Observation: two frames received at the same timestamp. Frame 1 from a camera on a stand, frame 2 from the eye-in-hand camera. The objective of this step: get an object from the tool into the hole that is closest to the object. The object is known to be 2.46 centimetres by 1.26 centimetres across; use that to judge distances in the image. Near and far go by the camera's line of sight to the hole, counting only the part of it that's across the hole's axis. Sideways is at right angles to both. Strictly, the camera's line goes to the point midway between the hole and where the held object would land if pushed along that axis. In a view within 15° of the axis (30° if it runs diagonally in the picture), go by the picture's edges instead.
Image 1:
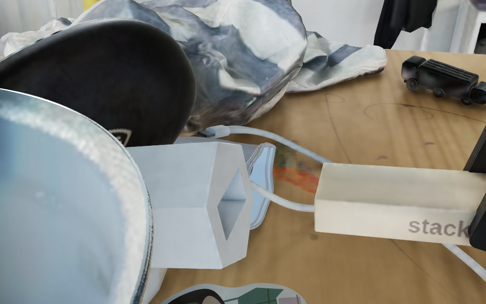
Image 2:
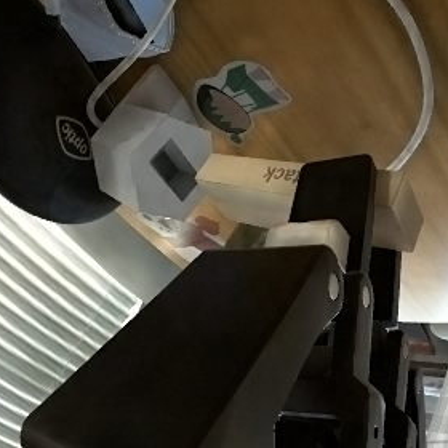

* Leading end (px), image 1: (319, 195)
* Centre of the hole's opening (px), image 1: (232, 202)
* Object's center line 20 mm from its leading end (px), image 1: (379, 200)
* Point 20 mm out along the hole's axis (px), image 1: (287, 201)
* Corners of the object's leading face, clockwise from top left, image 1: (323, 161), (323, 192), (314, 232), (313, 199)
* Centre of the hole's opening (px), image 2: (176, 170)
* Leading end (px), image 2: (219, 187)
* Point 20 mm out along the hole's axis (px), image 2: (205, 181)
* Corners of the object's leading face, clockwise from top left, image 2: (211, 152), (242, 194), (226, 219), (193, 178)
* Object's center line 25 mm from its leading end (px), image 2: (271, 195)
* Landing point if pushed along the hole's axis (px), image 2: (172, 169)
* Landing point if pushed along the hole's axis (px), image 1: (233, 197)
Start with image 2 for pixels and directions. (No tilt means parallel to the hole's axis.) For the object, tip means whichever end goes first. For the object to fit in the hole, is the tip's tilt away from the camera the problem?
No
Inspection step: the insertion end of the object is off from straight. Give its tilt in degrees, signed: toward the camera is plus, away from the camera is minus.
2°
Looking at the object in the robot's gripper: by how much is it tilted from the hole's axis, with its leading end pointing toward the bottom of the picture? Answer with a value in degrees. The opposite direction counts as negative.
7
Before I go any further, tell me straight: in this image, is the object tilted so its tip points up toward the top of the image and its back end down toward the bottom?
No
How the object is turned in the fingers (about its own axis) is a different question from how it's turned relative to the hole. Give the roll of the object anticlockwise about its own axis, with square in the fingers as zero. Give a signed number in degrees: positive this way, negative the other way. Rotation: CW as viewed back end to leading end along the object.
-1
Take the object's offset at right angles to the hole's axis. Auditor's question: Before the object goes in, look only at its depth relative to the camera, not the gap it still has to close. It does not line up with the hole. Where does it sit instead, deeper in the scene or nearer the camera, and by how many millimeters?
Nearer the camera, 2.0 mm
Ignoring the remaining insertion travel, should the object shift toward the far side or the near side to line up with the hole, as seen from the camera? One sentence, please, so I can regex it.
It should shift toward the far side.
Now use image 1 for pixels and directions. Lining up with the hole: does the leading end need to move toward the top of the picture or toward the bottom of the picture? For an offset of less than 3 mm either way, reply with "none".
none
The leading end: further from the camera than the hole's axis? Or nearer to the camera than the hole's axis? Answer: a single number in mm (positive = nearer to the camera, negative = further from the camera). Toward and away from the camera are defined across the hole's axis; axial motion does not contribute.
-1.1
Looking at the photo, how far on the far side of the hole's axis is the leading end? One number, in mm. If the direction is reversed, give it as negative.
1.1
